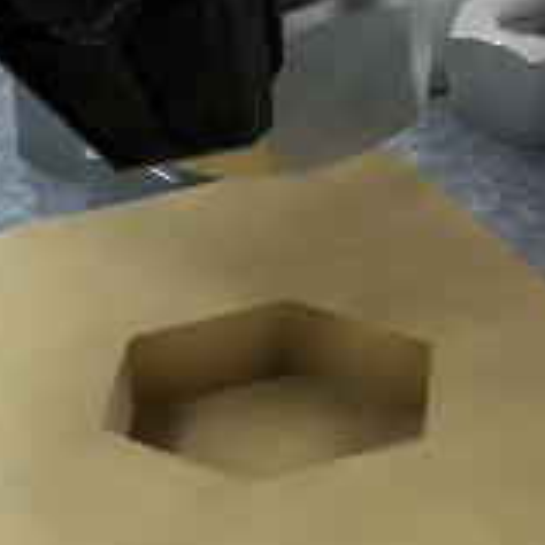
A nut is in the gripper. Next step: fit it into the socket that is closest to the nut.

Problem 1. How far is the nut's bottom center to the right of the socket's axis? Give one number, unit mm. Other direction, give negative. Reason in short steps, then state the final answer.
Bottom at (291, 114), socket at (269, 385)
Gap along the axis ≈ 16.3 mm
Pushed straight in, it lands at (296, 283)
Its miss has a component of 30.6 px to the right
Scale that way ≈ 11.57 px/mm
Offset = 30.6 / 11.57 = 2.6 mm
Answer: 2.6
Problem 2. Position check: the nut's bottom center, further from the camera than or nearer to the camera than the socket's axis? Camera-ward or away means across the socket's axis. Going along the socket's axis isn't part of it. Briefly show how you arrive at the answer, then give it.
Bottom at (291, 114), socket at (269, 385)
Gap along the axis ≈ 16.3 mm
Pushed straight in, it lands at (296, 283)
Its miss has a component of 99.9 px further from the camera
Scale that way ≈ 5.53 px/mm
Offset = 99.9 / 5.53 = 18.1 mm
Answer: further
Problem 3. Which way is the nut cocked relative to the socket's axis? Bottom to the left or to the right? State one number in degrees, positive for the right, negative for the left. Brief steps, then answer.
Bottom at (291, 114)
10 mm back along its center line: (271, 7)
If it were straight, that would be at (288, 3)
The difference has a component of 16.2 px to the left
At about 12.01 px/mm, that's 16.2 / 12.01 = 1.3 mm
Its back end leans asin(1.3 / 10) = 7° that way, so its bottom points to the right
Answer: 7
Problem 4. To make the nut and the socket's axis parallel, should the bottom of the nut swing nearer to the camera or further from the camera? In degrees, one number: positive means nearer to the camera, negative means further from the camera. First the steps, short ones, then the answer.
If it were straight, the nut would be seen about 67° from end-on
It's seen about 64° from end-on
Its back end leans 67 - 64 = 3° nearer to the camera, so its bottom points further from the camera
Answer: 3
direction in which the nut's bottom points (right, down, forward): [0.22, 0.79, 0.57]
